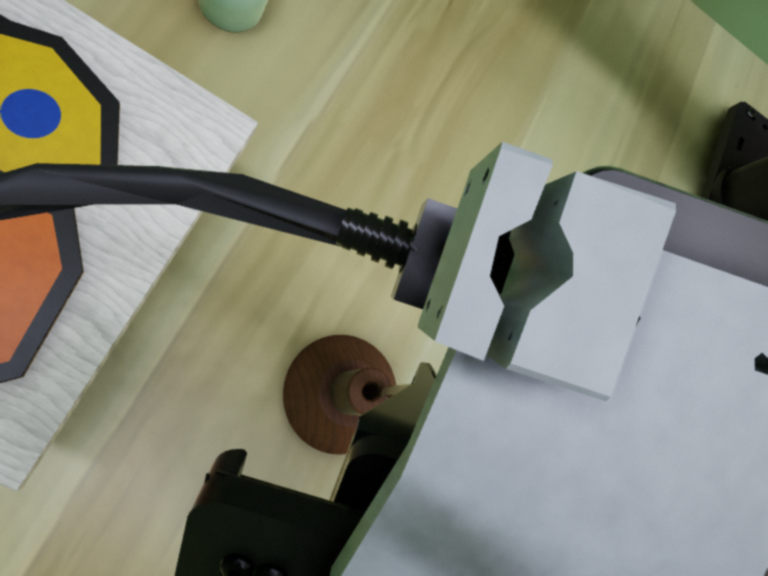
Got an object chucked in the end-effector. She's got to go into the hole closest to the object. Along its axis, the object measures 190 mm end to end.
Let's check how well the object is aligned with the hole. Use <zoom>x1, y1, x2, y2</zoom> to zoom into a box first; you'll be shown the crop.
<zoom>340, 360, 440, 460</zoom>
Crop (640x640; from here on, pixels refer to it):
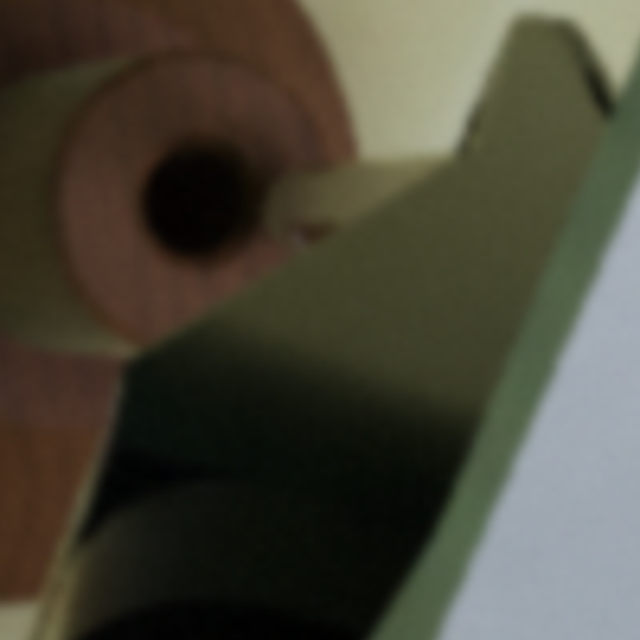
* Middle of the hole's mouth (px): (198, 202)
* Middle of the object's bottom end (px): (302, 210)
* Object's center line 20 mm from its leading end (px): (333, 210)
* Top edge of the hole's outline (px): (194, 140)
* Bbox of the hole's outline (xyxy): [140, 141, 254, 264]
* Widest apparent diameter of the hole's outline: 124 px
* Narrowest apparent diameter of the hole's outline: 115 px
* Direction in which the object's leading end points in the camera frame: [-0.12, 0.18, 0.98]
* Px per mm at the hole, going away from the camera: 11.3
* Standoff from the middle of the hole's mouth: 1.6 mm
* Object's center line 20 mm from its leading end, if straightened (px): (388, 206)
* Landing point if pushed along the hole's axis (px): (296, 211)
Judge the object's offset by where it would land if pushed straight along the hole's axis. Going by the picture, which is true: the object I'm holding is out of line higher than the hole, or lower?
lower
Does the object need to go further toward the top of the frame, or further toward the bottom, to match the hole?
Further toward the top
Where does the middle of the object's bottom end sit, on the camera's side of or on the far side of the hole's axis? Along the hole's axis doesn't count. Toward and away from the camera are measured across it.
Far side
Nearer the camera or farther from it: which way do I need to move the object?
Nearer the camera.
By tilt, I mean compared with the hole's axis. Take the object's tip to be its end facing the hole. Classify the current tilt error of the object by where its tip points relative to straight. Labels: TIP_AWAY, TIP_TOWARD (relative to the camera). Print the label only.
TIP_AWAY
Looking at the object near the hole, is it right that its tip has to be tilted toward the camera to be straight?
Yes
